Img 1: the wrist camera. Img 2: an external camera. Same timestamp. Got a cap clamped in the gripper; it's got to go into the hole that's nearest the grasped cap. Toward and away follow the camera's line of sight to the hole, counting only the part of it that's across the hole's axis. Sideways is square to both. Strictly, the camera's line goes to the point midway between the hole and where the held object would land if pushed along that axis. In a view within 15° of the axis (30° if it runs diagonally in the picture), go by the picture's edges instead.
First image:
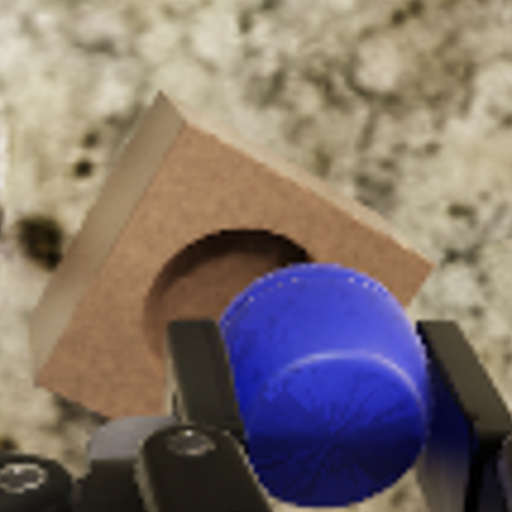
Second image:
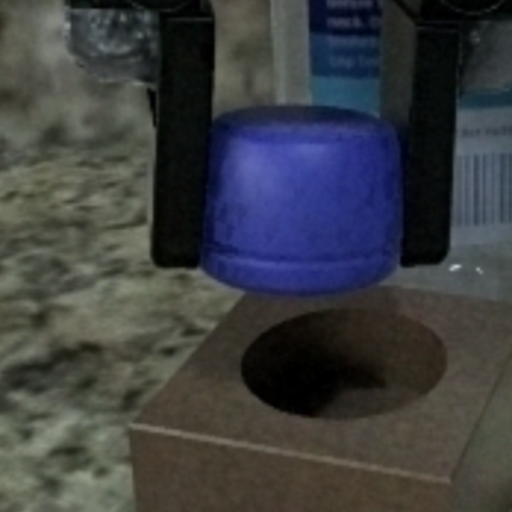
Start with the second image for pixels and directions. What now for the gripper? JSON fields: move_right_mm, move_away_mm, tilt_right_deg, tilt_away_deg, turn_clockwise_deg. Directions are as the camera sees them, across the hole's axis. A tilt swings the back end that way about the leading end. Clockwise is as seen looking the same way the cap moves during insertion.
{"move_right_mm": 6.6, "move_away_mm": 3.4, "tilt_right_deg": -5, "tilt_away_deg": -10, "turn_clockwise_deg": 0}
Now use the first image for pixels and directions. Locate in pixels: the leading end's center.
[309, 347]
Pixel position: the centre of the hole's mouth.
[239, 322]
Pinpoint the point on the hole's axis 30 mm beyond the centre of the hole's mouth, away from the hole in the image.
[280, 396]
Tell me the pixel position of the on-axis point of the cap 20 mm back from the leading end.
[328, 423]
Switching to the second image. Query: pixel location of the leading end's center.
[297, 268]
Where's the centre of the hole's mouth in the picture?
[344, 359]
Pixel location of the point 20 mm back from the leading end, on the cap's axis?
[303, 138]
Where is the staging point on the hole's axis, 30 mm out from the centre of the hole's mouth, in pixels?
[338, 186]
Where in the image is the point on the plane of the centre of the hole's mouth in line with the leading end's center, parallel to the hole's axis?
[302, 374]
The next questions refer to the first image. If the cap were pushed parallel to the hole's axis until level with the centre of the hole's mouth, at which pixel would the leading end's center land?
[281, 306]
